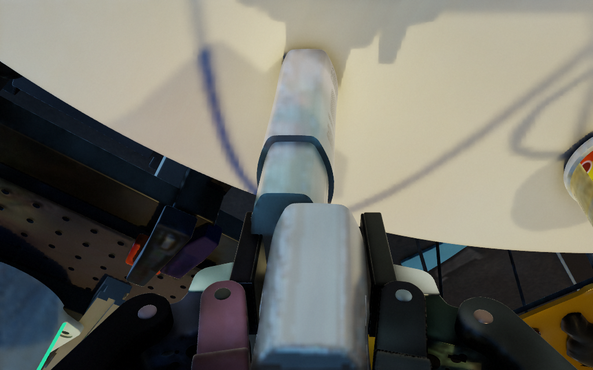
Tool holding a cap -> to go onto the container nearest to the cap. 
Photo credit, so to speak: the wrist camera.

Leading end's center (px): (317, 256)
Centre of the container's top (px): (288, 237)
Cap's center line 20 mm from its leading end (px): (314, 312)
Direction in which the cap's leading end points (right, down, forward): [0.08, -0.64, 0.77]
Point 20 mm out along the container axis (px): (281, 289)
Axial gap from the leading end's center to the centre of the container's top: 8 mm
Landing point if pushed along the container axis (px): (318, 238)
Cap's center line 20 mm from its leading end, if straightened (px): (314, 313)

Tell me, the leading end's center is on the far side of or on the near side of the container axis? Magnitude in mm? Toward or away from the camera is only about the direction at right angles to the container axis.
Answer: 1 mm to the near side

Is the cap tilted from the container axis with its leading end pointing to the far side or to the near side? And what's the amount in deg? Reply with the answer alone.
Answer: 2° to the far side

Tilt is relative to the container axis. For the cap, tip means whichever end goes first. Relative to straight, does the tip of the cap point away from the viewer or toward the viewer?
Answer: away
